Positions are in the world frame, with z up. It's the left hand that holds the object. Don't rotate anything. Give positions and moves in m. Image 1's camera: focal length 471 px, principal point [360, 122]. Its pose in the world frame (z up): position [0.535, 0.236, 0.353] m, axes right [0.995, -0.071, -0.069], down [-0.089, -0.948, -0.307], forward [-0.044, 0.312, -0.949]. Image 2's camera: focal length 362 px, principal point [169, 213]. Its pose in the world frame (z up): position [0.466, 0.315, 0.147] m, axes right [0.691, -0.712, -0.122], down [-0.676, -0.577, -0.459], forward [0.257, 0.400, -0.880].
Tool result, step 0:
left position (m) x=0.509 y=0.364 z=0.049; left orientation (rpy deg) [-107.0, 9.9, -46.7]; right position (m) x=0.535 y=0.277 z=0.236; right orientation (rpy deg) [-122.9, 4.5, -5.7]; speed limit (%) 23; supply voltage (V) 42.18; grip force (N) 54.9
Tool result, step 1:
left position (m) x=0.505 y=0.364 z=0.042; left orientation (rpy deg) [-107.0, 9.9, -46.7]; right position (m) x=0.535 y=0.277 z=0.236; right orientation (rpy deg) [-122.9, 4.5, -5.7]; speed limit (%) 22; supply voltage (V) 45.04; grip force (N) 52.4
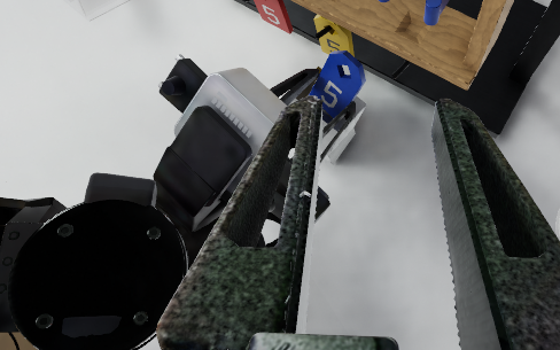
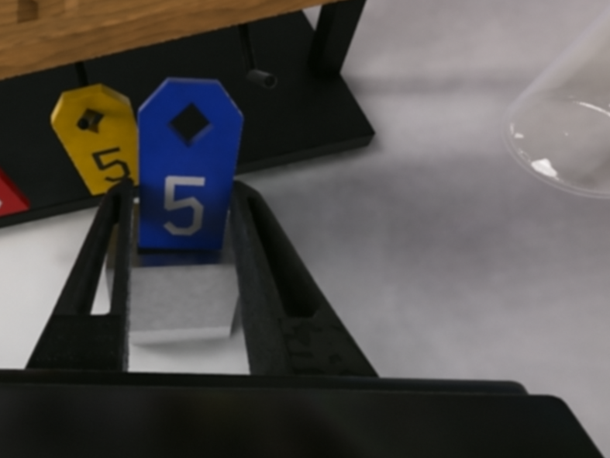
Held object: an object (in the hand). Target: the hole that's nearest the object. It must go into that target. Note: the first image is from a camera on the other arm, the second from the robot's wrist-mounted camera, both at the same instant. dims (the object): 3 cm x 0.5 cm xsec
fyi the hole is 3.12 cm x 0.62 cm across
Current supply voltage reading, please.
45.04 V
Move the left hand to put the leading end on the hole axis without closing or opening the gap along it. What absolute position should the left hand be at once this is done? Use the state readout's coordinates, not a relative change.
x=0.504 y=0.364 z=0.042
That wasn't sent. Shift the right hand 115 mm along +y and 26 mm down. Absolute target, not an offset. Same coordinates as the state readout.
x=0.535 y=0.392 z=0.210
